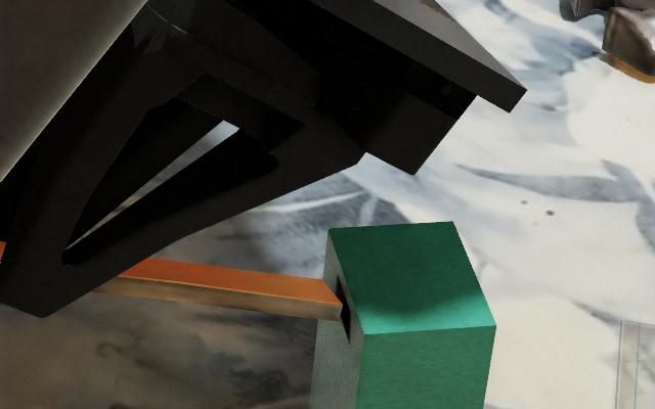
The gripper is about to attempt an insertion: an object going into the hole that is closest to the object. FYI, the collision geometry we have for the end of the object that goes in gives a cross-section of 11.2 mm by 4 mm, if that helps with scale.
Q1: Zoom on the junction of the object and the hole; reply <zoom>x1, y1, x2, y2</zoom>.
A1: <zoom>150, 149, 410, 409</zoom>
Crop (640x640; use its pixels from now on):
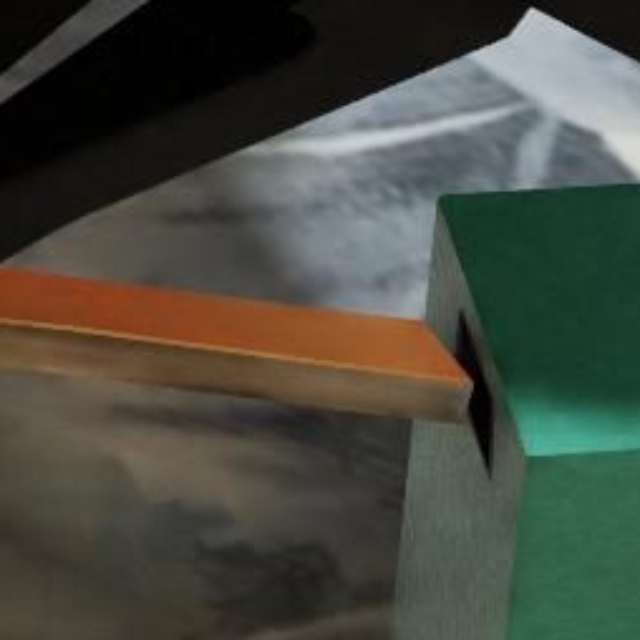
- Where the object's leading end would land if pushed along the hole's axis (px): (475,369)

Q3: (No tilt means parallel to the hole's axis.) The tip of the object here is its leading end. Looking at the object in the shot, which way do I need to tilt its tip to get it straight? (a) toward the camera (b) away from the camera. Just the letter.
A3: a

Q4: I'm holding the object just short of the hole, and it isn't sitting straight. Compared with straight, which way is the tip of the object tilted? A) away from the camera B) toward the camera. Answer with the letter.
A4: A
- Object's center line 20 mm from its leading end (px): (275,352)
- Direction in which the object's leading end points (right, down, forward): [0.76, 0.11, 0.64]

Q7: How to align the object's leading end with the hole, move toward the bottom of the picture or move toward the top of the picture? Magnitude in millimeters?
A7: 2.3 mm down

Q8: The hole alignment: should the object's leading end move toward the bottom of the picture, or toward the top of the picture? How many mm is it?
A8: 2.3 mm down

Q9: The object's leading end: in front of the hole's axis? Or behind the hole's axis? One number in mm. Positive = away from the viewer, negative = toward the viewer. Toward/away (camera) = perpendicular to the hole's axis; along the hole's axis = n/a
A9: -0.4
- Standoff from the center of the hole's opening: 3.1 mm
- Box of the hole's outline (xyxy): [457, 326, 490, 468]
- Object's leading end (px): (443,371)

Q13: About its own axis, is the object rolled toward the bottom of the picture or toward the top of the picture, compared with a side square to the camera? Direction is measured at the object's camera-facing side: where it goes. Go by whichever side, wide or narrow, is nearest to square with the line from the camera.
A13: Down
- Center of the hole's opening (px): (475,394)

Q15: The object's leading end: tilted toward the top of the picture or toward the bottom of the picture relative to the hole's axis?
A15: Down
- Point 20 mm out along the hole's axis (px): (265,408)
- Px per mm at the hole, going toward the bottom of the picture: 10.8
